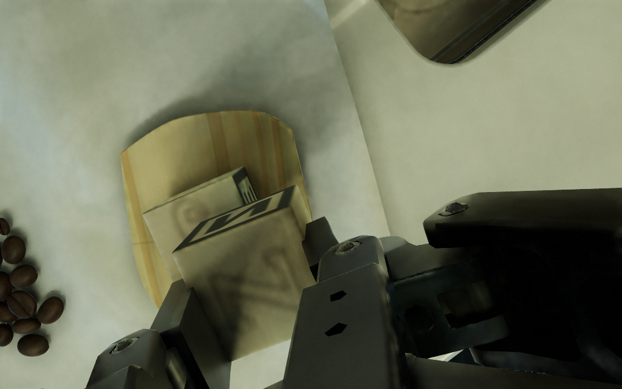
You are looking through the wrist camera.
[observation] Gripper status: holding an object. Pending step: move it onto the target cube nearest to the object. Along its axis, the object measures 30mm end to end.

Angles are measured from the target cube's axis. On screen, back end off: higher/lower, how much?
Lower, 2°
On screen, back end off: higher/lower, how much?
Lower, 2°
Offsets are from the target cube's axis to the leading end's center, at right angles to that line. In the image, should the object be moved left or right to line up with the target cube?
Left
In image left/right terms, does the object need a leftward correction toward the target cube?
Yes
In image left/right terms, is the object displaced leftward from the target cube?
No
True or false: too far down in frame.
True
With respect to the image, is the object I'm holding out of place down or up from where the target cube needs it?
down
